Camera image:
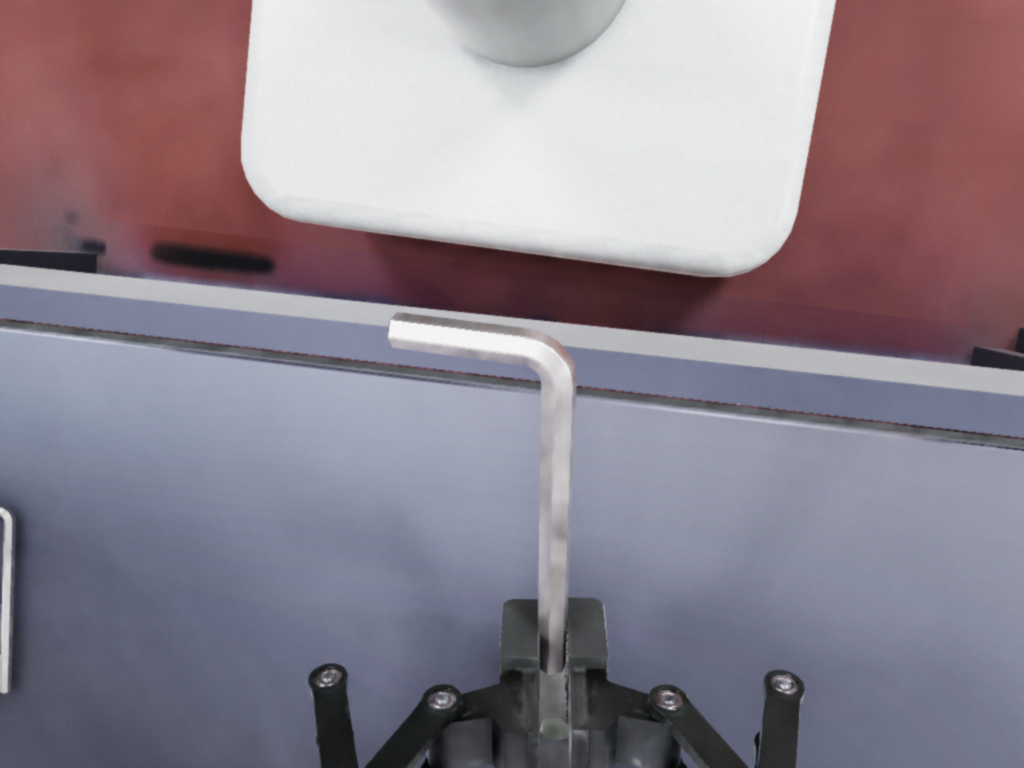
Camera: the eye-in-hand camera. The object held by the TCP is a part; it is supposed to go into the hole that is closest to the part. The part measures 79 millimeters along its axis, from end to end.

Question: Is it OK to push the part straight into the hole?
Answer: No. Tilt the part's back end 3° right and 12° to the far side, pivoting on its leading end. Shift the part 2.3 mm right and 4.8 mm to the far side. Then slide it straight in.
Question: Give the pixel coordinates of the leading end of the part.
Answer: (551, 664)
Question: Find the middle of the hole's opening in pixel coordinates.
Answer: (555, 729)
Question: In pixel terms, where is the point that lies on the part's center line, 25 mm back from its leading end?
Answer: (553, 578)
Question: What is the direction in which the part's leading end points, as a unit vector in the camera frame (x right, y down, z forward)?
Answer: [0.01, 0.85, 0.53]
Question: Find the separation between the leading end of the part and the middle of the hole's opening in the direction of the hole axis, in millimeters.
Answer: 21.3 mm
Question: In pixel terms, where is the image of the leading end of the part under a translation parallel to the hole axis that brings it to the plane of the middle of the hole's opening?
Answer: (543, 743)
